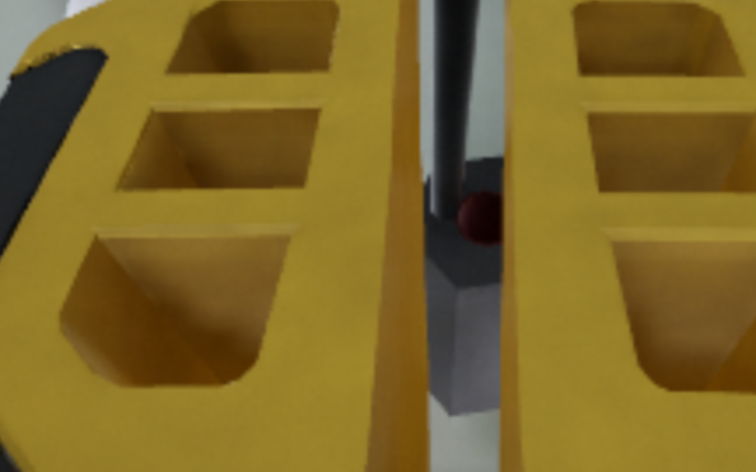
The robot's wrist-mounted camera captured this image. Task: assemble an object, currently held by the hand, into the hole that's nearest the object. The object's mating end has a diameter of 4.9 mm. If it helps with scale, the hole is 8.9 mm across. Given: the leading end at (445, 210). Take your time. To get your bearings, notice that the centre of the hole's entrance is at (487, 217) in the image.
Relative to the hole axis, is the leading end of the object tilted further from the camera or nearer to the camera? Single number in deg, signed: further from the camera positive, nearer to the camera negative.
7.3

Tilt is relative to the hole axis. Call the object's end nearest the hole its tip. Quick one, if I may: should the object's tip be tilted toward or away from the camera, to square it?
Toward

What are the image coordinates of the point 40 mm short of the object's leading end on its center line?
(454, 54)

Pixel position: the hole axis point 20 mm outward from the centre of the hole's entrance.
(495, 134)

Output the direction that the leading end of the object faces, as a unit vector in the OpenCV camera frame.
[-0.03, 0.60, 0.80]

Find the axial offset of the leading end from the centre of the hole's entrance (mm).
1 mm

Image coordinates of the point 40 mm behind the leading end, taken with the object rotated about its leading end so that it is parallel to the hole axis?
(453, 21)

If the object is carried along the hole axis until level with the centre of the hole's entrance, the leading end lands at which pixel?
(445, 216)

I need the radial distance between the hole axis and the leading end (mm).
6 mm
